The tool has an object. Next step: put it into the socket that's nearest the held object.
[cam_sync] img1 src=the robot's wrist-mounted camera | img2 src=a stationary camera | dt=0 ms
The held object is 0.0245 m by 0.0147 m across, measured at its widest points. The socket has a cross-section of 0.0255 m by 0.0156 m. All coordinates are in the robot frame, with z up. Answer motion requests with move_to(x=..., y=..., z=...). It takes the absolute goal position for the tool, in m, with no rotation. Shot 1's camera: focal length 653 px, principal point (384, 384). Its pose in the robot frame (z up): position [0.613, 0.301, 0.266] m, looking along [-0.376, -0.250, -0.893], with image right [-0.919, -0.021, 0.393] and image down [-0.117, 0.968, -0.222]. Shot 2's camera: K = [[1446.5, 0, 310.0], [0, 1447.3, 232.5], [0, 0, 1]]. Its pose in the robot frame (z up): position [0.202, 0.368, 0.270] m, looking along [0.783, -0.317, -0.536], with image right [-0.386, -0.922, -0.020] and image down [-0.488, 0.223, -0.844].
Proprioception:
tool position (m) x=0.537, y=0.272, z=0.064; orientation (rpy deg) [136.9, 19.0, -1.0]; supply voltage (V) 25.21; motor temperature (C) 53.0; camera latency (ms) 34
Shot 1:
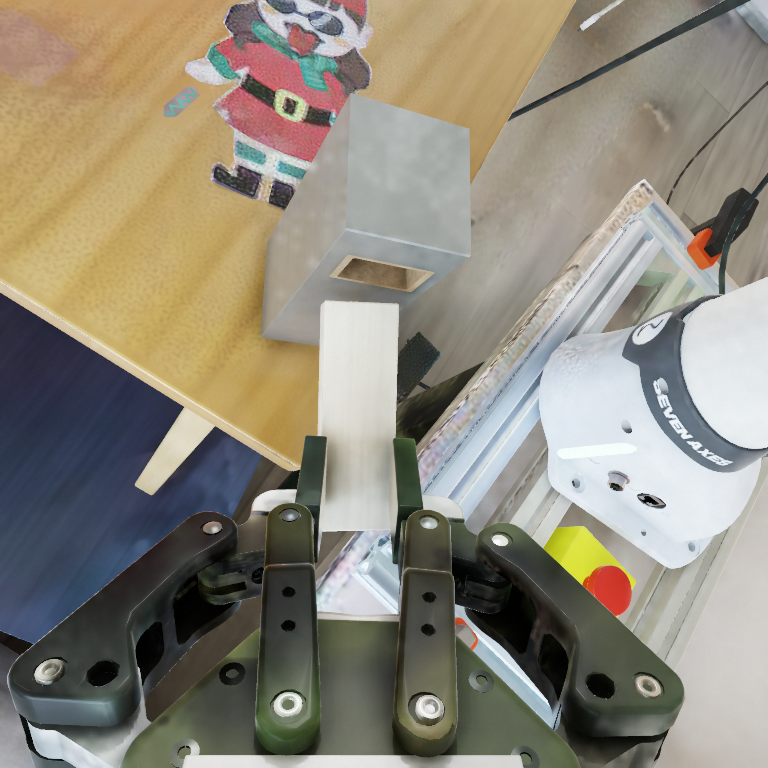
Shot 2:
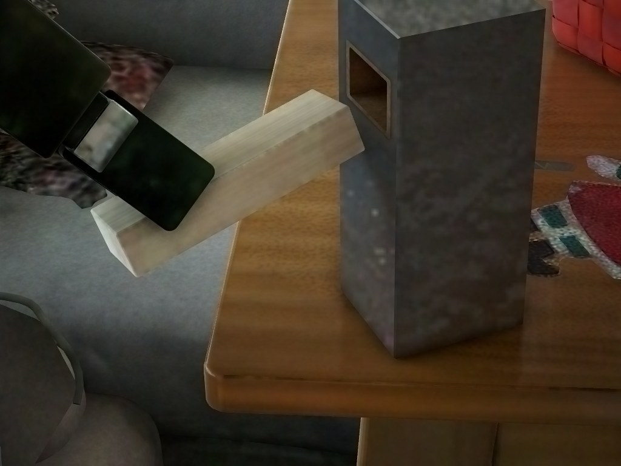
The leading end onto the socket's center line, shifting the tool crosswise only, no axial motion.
move_to(x=0.533, y=0.272, z=0.074)

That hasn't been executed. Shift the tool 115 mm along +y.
move_to(x=0.537, y=0.387, z=0.064)
